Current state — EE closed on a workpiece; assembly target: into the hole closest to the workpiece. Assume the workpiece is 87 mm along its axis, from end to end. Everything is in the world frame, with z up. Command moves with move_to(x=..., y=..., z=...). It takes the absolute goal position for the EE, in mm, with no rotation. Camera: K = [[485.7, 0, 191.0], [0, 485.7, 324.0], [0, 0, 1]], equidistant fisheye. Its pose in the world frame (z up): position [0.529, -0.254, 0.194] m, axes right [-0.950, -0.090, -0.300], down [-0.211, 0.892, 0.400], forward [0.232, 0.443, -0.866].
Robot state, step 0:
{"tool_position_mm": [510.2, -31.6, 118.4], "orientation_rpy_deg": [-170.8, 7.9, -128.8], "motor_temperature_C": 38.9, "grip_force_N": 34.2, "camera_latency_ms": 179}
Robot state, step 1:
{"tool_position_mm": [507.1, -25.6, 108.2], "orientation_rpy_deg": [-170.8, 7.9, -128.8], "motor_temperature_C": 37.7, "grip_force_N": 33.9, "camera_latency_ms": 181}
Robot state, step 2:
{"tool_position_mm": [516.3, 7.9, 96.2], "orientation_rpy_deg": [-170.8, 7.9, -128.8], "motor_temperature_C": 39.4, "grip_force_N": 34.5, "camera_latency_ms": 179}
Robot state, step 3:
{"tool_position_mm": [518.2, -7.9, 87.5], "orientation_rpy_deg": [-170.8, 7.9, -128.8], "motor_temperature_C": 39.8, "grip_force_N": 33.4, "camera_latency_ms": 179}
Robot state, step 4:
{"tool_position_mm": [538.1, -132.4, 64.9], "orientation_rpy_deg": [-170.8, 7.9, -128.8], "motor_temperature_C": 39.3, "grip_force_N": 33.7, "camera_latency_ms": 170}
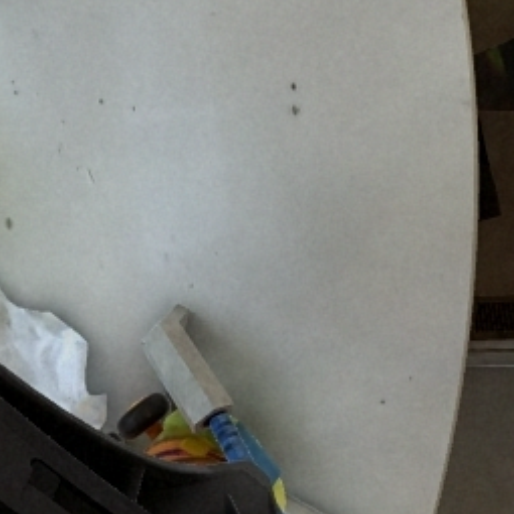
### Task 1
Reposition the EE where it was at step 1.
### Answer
move_to(x=507.1, y=-25.6, z=108.2)
